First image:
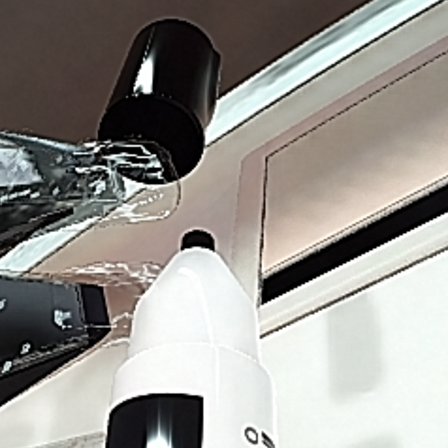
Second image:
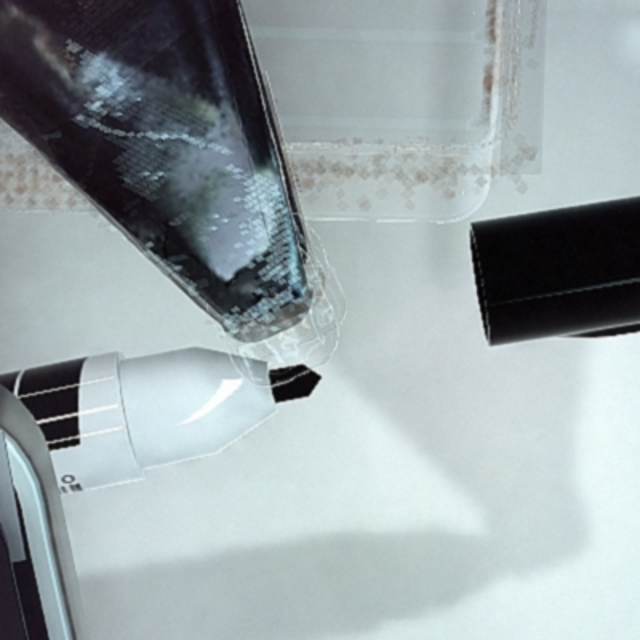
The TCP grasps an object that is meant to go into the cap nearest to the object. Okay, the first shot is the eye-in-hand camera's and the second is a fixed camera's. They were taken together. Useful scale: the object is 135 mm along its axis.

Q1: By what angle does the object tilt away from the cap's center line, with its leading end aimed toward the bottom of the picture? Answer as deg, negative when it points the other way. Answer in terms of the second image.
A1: -2
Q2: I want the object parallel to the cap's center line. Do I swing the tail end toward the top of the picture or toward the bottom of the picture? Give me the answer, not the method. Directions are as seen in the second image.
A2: Up
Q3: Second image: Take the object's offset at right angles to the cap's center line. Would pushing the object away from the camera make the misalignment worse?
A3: Yes
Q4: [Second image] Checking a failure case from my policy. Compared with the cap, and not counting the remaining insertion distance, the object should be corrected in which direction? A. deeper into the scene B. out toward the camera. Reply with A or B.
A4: B
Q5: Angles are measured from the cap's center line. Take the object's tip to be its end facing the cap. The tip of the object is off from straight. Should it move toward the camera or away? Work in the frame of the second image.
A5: away
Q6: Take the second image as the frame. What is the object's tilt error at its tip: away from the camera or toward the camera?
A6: The tip is off by 6° toward the camera.
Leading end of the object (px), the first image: (198, 231)
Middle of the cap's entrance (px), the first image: (150, 141)
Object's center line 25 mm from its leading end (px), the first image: (192, 409)
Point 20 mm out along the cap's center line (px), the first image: (130, 224)
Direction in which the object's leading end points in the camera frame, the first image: [0.05, -0.80, 0.60]
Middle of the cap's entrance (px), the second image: (479, 284)
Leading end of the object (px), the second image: (322, 376)
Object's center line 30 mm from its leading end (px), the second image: (75, 425)
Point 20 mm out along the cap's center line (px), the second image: (312, 311)
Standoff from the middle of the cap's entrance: 20 mm
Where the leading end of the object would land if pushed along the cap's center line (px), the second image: (488, 350)
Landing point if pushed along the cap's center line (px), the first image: (208, 146)
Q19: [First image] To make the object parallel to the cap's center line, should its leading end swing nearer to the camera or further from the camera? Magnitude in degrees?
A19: Further, 5°
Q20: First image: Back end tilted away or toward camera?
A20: away
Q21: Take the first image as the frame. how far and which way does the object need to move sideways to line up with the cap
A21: 8 mm left
